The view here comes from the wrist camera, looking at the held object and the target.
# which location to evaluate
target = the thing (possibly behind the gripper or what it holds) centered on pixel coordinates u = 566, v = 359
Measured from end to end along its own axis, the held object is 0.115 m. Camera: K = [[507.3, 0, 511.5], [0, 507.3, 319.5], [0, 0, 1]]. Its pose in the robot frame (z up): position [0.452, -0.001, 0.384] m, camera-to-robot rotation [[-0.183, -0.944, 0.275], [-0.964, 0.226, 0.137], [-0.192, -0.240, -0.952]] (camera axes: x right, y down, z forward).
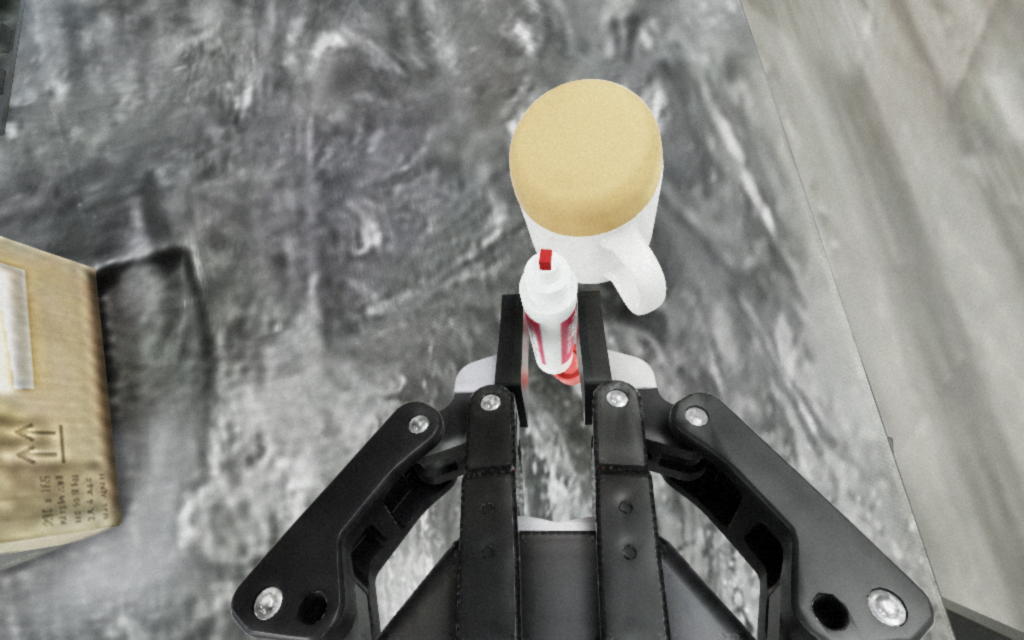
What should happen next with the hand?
Tilt the held object's rear end 5° left and 3° toward the bottom of the picture, pivoting on its lower end. Shift the held object 5.7 mm right and 1.5 mm toward the bottom of the picture. Then push it straight on.
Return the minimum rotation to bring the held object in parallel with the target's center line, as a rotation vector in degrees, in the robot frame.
[-6, -2, 0]
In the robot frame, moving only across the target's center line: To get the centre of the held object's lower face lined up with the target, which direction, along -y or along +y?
-y
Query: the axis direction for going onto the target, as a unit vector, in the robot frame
[0.00, 0.00, -1.00]
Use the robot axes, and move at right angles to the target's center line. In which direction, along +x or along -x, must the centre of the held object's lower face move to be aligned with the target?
-x
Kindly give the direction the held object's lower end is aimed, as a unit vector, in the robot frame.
[-0.03, 0.10, -0.99]
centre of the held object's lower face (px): (554, 356)
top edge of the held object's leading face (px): (553, 338)
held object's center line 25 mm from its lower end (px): (552, 343)
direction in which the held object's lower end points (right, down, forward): [0.10, 0.29, 0.95]
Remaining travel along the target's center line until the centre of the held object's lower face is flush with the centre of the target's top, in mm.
Hard to tell from nearly end-on: roughly 0 to 17 mm. A side view would help.
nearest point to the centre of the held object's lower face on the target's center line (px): (566, 359)
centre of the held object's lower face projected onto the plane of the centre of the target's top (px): (554, 357)
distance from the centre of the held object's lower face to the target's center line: 5.9 mm
